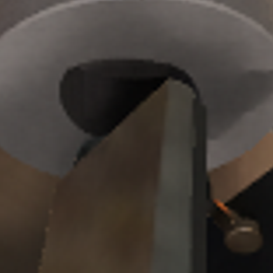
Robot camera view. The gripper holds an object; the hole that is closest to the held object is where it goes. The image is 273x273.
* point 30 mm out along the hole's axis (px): (141, 272)

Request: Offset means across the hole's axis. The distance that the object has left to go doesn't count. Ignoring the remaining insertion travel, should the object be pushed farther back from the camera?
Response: No.

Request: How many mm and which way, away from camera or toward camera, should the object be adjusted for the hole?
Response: 4.1 mm toward the camera.
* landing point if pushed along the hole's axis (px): (138, 116)

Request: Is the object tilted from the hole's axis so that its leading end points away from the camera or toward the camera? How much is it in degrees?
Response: away, 11°

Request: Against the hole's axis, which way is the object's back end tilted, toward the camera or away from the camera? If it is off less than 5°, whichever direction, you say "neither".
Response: toward
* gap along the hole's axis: 12.6 mm
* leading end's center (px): (142, 182)
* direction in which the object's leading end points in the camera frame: [0.08, -0.66, 0.75]
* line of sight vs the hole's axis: 54°

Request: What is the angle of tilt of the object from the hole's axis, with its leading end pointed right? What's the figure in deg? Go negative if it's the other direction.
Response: +4
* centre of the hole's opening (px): (131, 101)
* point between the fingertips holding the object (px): (193, 176)
